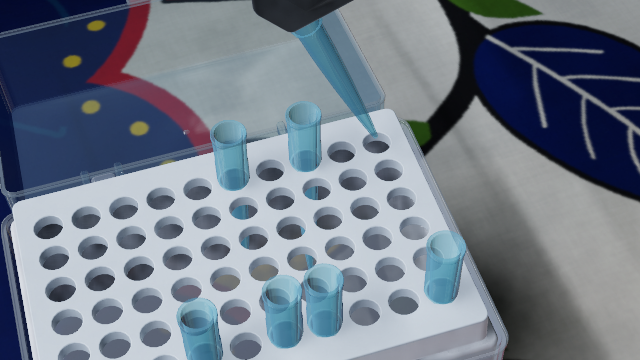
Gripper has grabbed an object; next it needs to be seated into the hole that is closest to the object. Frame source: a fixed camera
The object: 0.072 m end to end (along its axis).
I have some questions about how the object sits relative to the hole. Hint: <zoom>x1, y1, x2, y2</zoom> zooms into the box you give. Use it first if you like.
<zoom>320, 60, 450, 190</zoom>
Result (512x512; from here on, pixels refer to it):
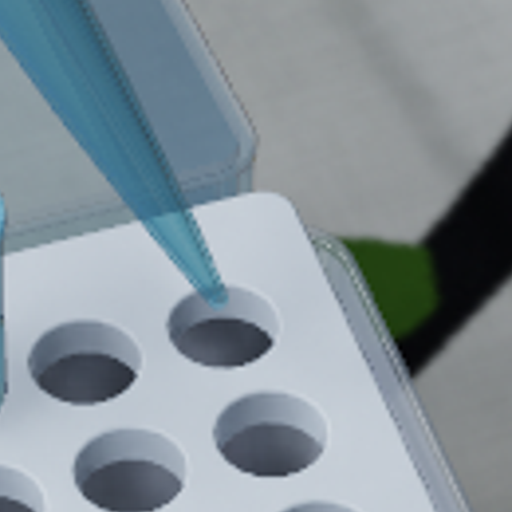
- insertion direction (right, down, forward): [0.04, 0.63, 0.78]
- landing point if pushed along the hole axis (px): [219, 327]
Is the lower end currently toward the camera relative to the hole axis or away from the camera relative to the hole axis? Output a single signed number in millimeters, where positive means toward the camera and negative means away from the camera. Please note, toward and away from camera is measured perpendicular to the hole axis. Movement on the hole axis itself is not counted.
0.2
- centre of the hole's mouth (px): [224, 325]
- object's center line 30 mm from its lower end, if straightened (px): [217, 5]
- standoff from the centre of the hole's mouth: 2.9 mm
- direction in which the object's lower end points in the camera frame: [0.37, 0.51, 0.78]
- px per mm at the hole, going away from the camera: 10.5
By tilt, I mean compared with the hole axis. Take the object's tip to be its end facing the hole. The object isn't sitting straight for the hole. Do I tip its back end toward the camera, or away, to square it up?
Away
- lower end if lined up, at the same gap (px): [224, 298]
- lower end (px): [219, 300]
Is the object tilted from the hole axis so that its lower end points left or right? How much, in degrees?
right, 19°
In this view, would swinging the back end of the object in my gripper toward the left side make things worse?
Yes
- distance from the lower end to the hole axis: 0.4 mm
